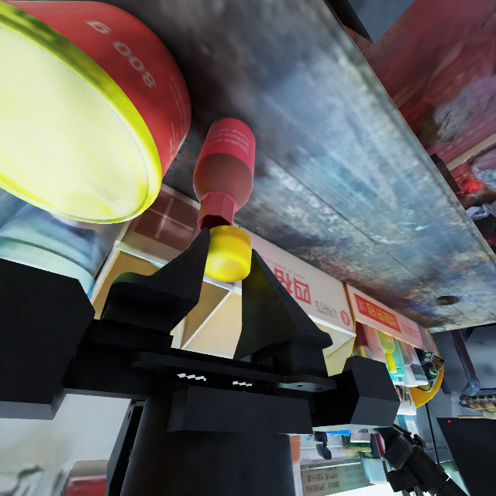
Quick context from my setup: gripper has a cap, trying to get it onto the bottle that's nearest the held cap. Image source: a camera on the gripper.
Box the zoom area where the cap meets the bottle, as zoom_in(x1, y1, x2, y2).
zoom_in(180, 190, 300, 310)
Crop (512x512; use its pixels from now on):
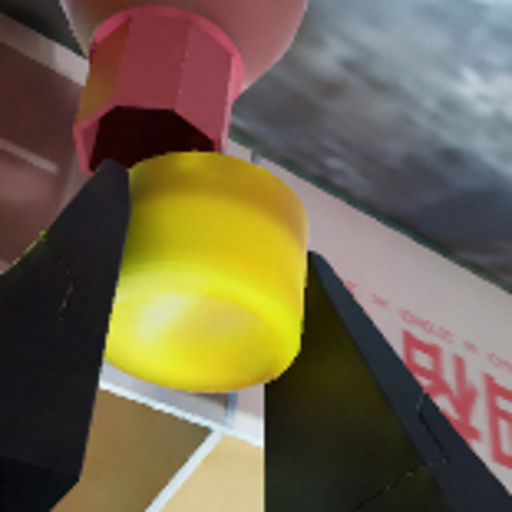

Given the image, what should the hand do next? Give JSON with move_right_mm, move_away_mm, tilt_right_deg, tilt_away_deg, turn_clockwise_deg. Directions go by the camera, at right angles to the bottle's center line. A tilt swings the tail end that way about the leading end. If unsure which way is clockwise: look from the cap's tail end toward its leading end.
{"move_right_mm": -12.2, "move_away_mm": 5.0, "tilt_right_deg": 1, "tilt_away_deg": 0, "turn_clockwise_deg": 0}
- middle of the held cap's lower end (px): (210, 212)
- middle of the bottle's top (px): (149, 155)
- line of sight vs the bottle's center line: 48°
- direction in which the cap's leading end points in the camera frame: [0.07, -0.79, 0.61]
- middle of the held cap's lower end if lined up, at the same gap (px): (136, 218)
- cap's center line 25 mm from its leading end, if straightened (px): (193, 336)
